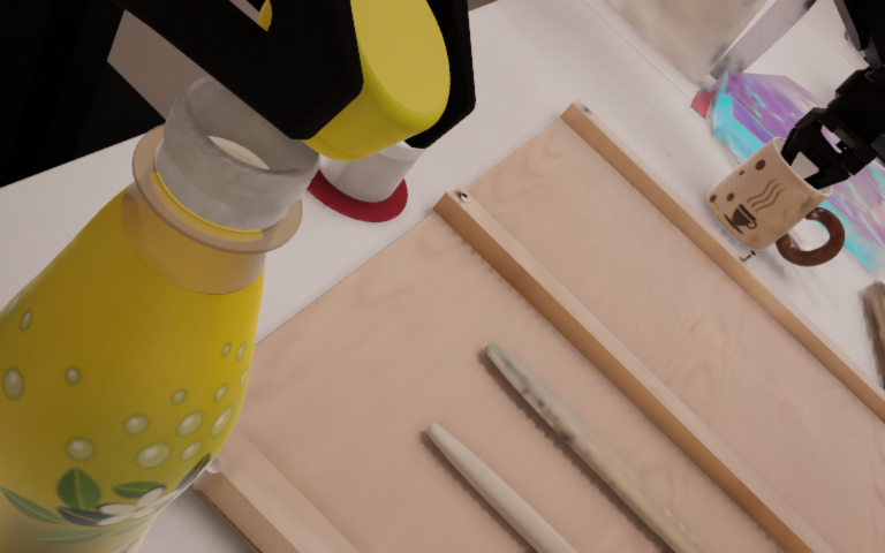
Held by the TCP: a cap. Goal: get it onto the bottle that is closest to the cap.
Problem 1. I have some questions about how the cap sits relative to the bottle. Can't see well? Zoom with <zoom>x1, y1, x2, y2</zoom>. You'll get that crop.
<zoom>110, 0, 470, 360</zoom>
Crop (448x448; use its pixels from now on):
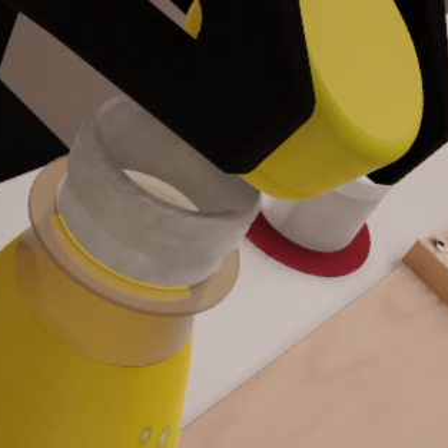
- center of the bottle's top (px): (180, 155)
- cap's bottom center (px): (264, 95)
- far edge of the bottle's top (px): (205, 112)
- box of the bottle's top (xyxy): [90, 90, 261, 223]
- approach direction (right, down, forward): [-0.53, 0.59, 0.60]
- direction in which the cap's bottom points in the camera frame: [-0.81, 0.20, 0.55]
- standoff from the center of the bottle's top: 11.9 mm
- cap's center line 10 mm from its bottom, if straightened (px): (296, 38)
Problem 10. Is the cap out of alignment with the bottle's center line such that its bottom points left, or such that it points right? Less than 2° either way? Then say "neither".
left
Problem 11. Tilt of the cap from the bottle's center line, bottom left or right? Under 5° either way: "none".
left
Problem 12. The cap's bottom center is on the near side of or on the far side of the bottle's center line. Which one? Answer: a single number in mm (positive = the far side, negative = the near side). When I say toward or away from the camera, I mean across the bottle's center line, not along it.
5.9
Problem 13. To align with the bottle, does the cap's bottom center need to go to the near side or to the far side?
near side
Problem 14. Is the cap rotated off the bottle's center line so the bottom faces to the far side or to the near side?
far side
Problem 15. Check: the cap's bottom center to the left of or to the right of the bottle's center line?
right
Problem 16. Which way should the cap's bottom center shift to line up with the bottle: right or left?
left
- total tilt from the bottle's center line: 28°
